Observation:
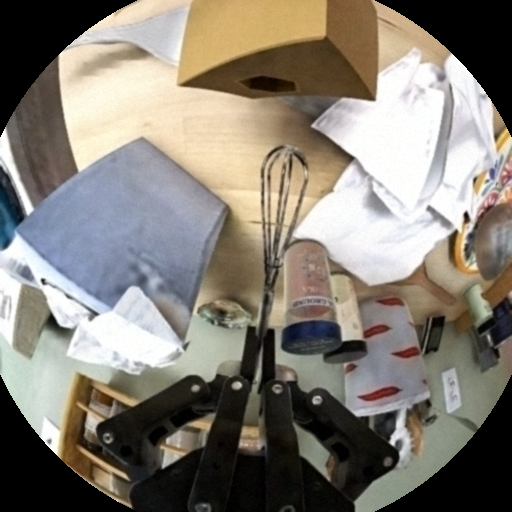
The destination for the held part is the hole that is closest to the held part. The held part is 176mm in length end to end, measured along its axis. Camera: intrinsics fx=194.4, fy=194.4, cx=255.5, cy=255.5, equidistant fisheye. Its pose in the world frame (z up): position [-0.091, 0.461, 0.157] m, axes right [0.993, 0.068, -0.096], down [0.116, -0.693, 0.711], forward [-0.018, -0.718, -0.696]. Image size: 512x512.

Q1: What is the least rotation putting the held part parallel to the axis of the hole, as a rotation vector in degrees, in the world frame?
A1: [4, 0, 0]

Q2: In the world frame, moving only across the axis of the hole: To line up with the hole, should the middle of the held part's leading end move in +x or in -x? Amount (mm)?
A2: -x, 9.7 mm

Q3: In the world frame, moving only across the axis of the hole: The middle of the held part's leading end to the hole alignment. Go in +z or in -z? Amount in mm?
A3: -z, 4.4 mm

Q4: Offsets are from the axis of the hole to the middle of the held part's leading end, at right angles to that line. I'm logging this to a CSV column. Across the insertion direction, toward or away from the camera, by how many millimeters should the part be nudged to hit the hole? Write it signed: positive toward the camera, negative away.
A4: -4.4

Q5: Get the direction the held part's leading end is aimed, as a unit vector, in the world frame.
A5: [0.00, 0.96, -0.28]

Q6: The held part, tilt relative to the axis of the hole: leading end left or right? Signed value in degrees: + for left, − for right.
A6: 0

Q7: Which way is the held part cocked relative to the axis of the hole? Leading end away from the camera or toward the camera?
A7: away

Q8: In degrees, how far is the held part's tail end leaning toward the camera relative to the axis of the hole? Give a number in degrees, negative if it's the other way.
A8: 4
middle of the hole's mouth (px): (269, 85)
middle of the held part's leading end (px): (289, 145)
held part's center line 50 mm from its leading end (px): (272, 265)

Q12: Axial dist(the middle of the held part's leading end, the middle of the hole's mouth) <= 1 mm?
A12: no
